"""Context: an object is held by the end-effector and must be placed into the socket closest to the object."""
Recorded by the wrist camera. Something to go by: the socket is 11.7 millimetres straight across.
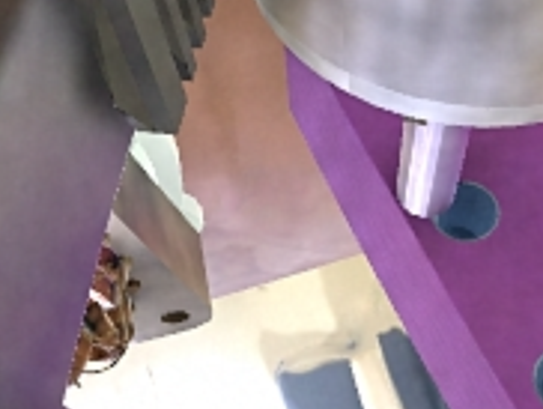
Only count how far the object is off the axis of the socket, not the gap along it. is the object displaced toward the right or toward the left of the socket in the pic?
toward the left
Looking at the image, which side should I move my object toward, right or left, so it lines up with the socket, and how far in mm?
Right, 7.4 mm
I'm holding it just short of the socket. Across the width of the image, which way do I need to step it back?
To the right.
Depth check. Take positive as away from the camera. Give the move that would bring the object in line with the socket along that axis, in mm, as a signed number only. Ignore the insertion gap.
+2.9
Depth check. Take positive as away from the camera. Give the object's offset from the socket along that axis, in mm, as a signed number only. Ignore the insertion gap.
-2.9
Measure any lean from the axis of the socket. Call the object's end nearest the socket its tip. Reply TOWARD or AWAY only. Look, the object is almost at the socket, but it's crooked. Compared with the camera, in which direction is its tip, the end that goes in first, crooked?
AWAY
